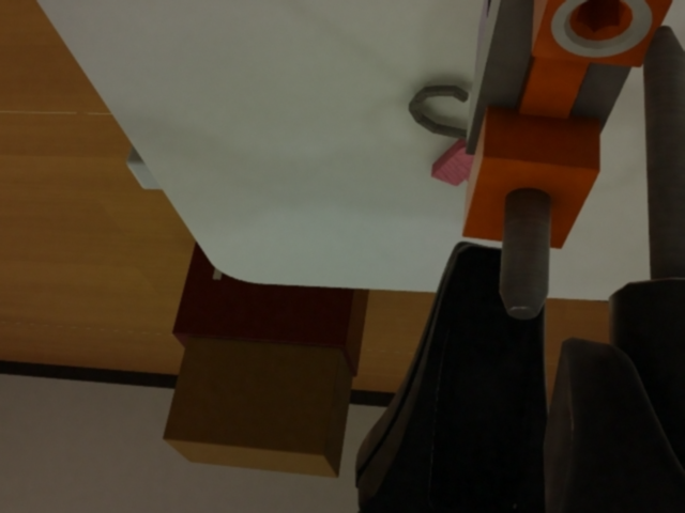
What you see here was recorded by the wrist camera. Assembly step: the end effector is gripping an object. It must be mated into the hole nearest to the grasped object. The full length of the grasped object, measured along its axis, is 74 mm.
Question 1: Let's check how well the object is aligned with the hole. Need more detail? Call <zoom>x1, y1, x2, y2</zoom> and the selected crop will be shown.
<zoom>355, 0, 685, 330</zoom>
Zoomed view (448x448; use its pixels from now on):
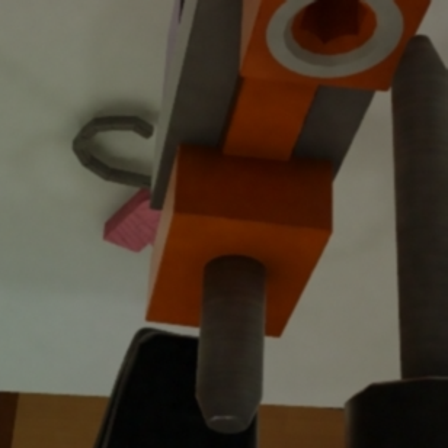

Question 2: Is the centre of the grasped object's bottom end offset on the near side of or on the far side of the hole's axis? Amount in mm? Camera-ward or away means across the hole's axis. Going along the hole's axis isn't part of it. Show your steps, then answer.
Leading end at [418, 37], hole at [333, 32]
Gap along the axis ≈ 2.9 mm
Pushed straight in, it lands at [417, 18]
Its miss has a component of 5.0 px to the near side
Scale that way ≈ 6.34 px/mm
Offset = 5.0 / 6.34 = 0.8 mm
So: near side, 0.8 mm

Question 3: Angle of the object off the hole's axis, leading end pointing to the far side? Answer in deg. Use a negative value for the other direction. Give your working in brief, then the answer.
If it were straight, the object would be seen about 47° from end-on
It's seen about 62° from end-on
Its tail end leans 62 - 47 = 15° to the far side, so its leading end points to the near side
So: -15

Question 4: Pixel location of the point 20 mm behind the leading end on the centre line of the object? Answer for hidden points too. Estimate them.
[425, 207]

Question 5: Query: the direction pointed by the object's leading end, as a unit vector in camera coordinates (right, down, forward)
[0.05, -0.97, 0.23]

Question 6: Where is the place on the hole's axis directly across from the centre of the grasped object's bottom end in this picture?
[333, 51]
